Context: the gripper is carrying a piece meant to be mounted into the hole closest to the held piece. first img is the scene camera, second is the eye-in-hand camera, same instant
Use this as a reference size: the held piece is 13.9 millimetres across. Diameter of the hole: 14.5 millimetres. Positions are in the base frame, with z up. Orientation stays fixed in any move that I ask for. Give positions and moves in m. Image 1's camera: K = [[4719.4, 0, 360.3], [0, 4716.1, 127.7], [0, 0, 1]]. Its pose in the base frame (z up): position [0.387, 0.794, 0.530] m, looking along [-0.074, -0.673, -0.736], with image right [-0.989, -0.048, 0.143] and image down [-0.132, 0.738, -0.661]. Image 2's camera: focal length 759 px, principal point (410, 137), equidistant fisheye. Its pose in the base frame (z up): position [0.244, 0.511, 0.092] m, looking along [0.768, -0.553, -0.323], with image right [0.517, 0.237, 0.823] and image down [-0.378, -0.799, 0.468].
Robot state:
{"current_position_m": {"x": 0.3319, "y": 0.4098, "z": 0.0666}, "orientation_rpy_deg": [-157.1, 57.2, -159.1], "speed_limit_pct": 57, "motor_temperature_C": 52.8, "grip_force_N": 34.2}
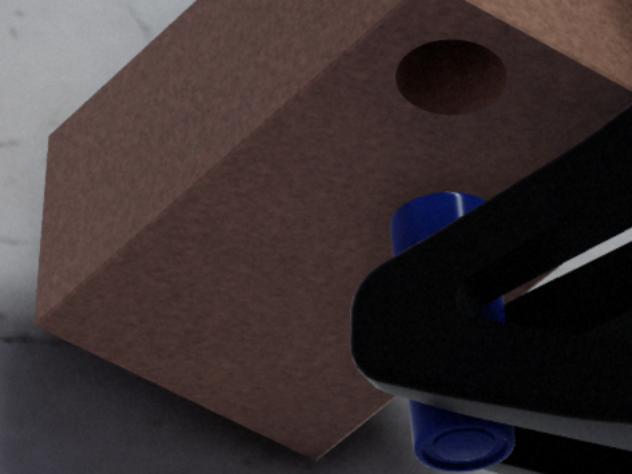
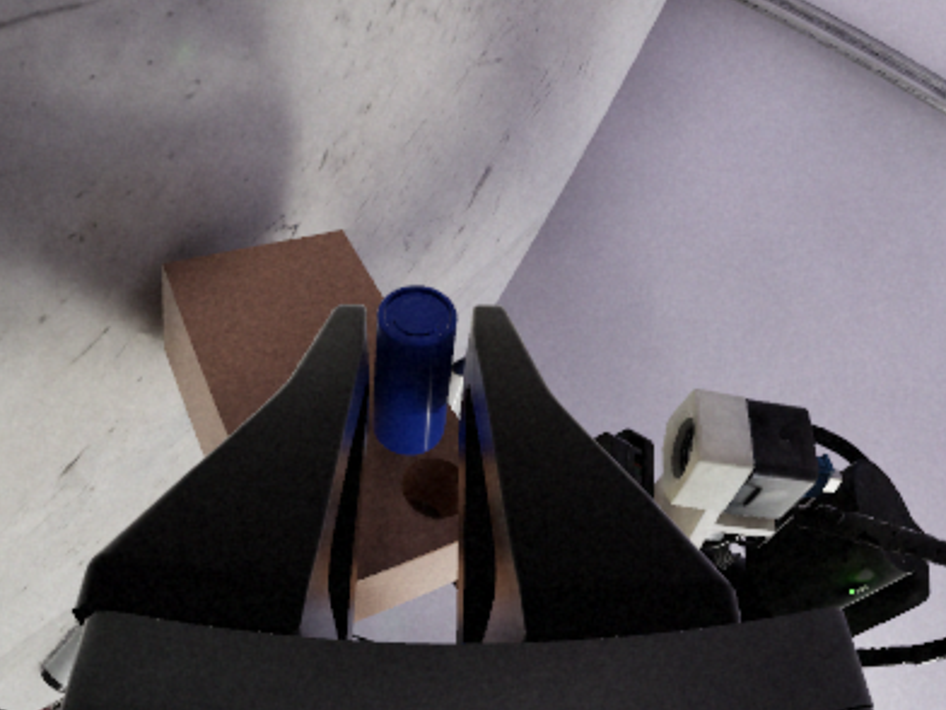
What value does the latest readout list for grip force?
34.2 N
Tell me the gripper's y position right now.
0.4098
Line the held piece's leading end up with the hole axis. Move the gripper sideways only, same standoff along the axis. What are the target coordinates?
{"x": 0.3325, "y": 0.4098, "z": 0.0772}
